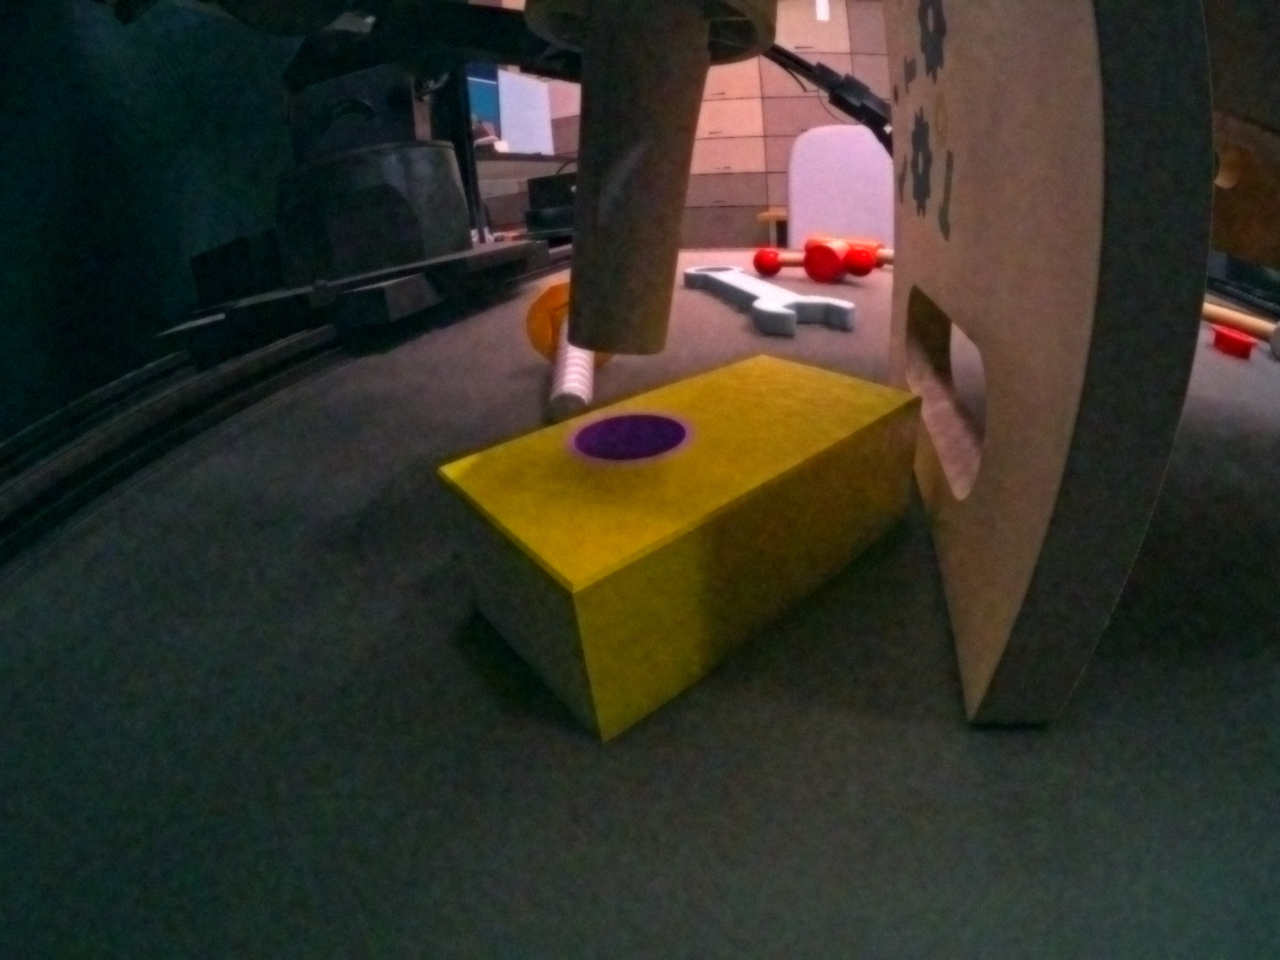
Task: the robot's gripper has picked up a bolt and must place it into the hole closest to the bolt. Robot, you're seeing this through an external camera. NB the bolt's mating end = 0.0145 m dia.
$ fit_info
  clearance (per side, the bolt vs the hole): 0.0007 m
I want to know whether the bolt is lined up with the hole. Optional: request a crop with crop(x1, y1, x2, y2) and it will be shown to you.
crop(190, 0, 850, 660)
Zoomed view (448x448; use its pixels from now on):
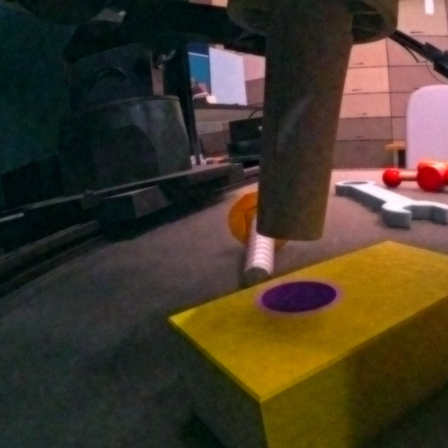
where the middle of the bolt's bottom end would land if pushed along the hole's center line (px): [294, 289]
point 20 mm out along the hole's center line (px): [289, 200]
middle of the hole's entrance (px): [298, 295]
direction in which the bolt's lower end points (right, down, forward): [-0.10, 0.92, 0.39]

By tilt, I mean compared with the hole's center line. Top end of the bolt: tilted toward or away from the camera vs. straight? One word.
away

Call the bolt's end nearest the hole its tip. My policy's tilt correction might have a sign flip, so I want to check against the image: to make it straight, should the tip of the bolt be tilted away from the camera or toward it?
The tip should be tilted away from the camera.

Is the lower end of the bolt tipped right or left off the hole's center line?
left

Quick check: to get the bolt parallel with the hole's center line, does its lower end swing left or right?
right
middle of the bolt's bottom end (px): [289, 234]
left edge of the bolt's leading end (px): [255, 232]
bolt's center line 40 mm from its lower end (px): [308, 45]

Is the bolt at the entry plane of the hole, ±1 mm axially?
no
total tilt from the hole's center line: 11°
